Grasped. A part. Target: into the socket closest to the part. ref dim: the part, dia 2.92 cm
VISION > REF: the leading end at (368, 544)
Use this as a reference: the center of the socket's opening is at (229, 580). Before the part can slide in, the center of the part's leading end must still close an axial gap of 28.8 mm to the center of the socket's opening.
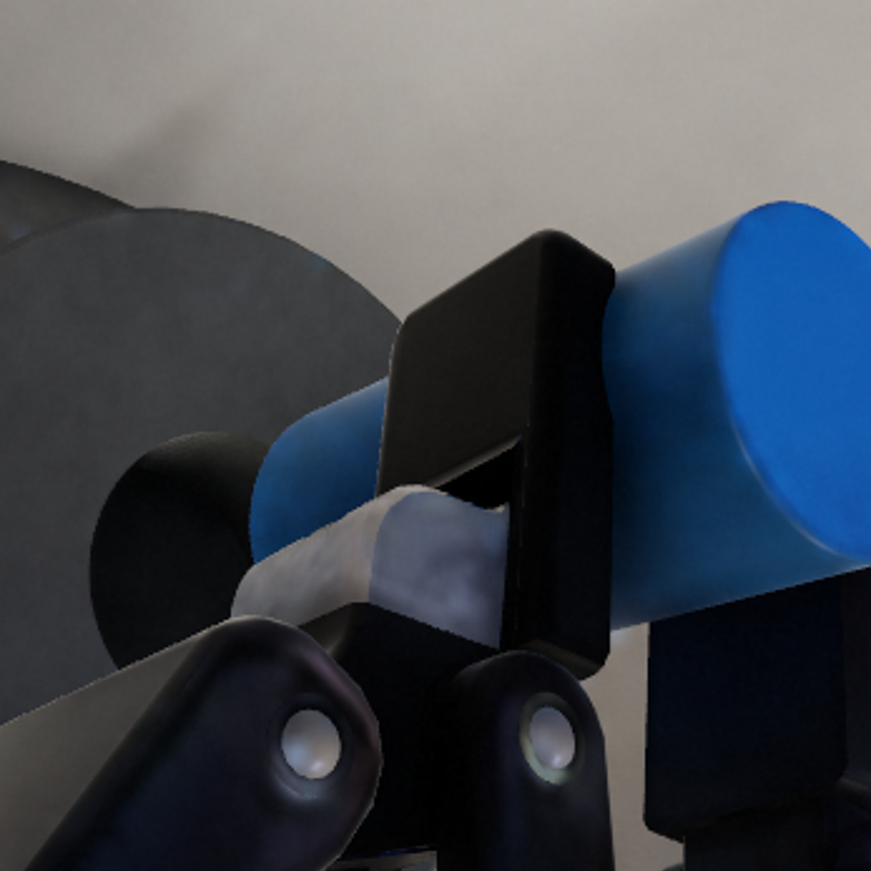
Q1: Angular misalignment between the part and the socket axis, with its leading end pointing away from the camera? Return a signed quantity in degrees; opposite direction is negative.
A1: -2
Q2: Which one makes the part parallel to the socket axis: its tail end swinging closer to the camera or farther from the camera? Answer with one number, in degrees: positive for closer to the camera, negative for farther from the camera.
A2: 2
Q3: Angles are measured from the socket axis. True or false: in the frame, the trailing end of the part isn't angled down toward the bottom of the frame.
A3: True
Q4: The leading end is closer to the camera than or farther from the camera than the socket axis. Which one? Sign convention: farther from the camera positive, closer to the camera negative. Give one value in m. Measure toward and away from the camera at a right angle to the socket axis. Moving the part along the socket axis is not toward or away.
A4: -0.0015
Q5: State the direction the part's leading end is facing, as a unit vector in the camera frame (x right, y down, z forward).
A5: [-0.69, 0.25, 0.68]
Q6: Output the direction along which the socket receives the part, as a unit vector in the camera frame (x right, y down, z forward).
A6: [-0.68, 0.19, 0.71]
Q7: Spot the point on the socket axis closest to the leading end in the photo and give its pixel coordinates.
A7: (379, 541)
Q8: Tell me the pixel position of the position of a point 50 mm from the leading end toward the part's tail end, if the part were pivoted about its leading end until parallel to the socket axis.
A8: (739, 448)
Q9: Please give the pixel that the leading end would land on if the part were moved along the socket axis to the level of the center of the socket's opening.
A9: (218, 583)
